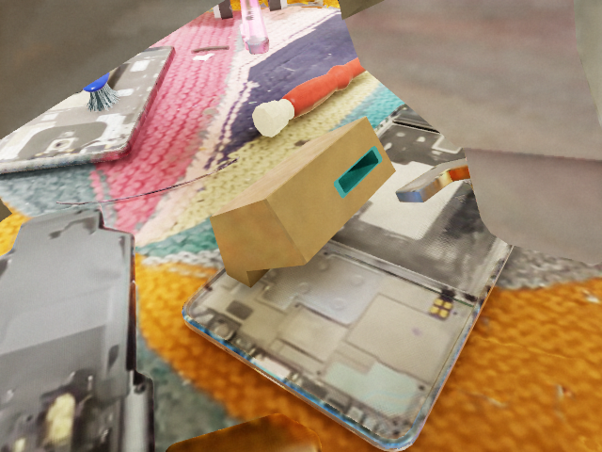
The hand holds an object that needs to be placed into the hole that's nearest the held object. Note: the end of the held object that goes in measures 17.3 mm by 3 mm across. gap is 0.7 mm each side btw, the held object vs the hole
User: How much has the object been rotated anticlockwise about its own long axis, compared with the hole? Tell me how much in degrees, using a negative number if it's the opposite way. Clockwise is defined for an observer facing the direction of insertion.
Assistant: -6

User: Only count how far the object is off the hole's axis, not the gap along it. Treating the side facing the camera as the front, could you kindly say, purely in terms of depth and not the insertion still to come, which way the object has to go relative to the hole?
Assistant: Toward the back

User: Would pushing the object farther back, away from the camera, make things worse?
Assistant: No

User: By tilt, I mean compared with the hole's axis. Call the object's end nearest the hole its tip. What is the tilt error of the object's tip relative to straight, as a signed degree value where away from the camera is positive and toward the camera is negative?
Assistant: +12°

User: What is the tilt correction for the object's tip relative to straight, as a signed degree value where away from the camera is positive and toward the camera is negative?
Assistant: -12°

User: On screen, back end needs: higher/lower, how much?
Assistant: Higher, 3°

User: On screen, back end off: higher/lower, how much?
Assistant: Lower, 3°
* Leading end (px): [415, 184]
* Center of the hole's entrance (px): [359, 170]
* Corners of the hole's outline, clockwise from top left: [337, 180], [372, 149], [379, 161], [345, 194]
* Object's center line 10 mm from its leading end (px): [445, 179]
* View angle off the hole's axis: 48°
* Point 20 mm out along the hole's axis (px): [415, 152]
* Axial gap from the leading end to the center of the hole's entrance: 2.1 cm
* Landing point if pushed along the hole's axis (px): [354, 199]
